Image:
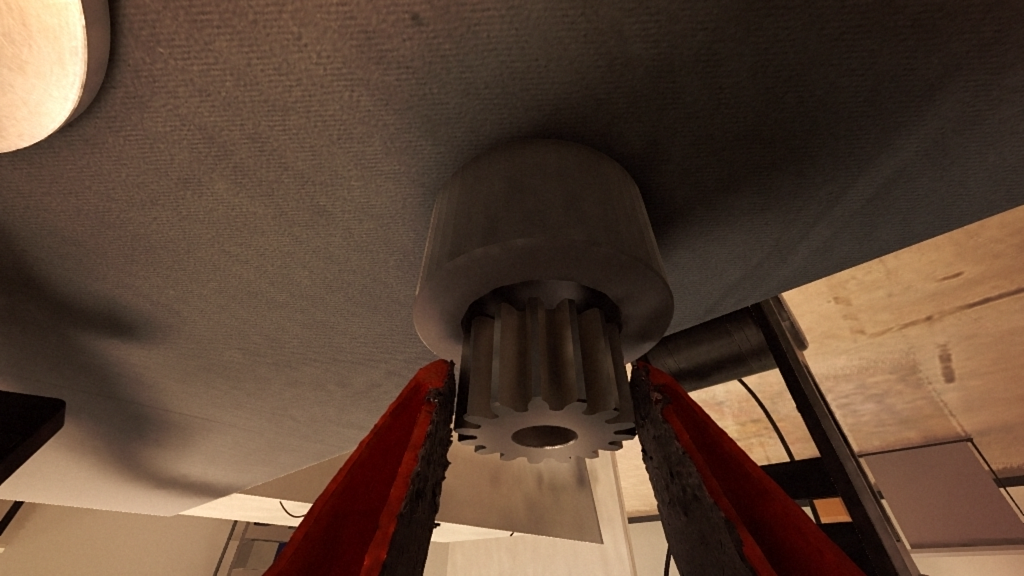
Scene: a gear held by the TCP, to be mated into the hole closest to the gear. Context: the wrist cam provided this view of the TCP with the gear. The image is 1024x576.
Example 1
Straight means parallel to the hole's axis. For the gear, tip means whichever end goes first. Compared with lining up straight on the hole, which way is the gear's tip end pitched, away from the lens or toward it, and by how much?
Away from the lens, 2°

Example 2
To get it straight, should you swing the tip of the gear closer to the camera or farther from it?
closer

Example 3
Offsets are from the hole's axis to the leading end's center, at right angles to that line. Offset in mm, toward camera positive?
-3.4 mm

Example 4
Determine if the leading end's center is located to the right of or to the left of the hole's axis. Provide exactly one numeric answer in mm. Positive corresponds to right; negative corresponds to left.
-0.3

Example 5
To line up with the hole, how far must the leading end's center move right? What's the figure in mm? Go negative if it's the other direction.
0.3

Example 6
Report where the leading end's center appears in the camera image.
(540, 343)

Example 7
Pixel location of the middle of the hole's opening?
(541, 330)

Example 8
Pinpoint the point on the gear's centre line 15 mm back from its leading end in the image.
(542, 394)

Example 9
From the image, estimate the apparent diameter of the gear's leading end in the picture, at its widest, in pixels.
155 px

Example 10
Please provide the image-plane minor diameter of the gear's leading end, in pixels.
83 px

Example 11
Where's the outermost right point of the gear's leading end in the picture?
(618, 340)

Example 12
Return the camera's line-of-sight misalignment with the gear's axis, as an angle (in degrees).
58°

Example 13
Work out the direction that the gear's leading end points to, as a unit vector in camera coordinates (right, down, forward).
[0.01, -0.76, 0.64]

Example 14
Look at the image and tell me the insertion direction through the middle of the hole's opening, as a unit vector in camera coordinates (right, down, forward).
[0.01, -0.78, 0.62]

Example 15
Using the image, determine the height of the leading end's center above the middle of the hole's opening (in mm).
2.0 mm

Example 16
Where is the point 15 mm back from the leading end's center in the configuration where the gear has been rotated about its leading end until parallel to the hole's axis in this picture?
(543, 395)

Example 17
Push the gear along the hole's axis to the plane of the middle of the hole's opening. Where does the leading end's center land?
(540, 337)

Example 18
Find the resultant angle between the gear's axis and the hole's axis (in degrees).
2°
